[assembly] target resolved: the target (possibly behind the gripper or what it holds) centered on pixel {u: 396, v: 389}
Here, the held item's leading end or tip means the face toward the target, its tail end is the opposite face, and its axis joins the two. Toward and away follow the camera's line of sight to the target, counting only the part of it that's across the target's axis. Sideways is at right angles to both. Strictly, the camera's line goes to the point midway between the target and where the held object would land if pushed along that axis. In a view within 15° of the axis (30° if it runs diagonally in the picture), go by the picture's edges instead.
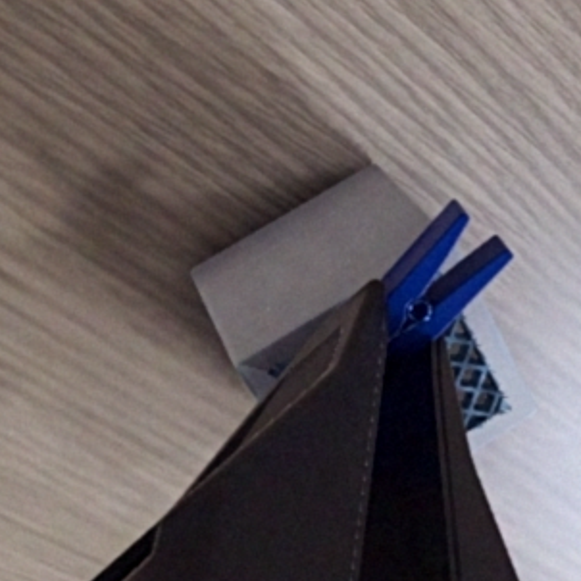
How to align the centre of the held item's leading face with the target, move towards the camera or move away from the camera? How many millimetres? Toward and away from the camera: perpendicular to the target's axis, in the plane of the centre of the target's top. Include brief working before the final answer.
Leading end at (380, 325), target at (396, 389)
Gap along the axis ≈ 4.1 mm
Pushed straight on, it lands at (372, 315)
Its miss has a component of 74.8 px towards the camera
Scale that way ≈ 5.32 px/mm
Offset = 74.8 / 5.32 = 14.1 mm
Answer: Away, 14.1 mm
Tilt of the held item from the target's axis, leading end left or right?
Right
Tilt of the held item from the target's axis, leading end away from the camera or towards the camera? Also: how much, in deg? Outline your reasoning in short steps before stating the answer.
If it were straight, the held item would be seen about 31° from end-on
It's seen about 24° from end-on
Its tail end leans 31 - 24 = 7° towards the camera, so its leading end points away from the camera
Answer: Away, 7 deg
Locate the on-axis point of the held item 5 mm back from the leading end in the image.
(385, 338)
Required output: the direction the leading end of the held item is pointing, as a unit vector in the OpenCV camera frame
[-0.24, -0.37, 0.90]
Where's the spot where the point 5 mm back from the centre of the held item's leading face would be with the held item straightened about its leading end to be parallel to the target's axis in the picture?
(391, 339)
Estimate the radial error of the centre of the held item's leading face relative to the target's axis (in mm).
14.6 mm
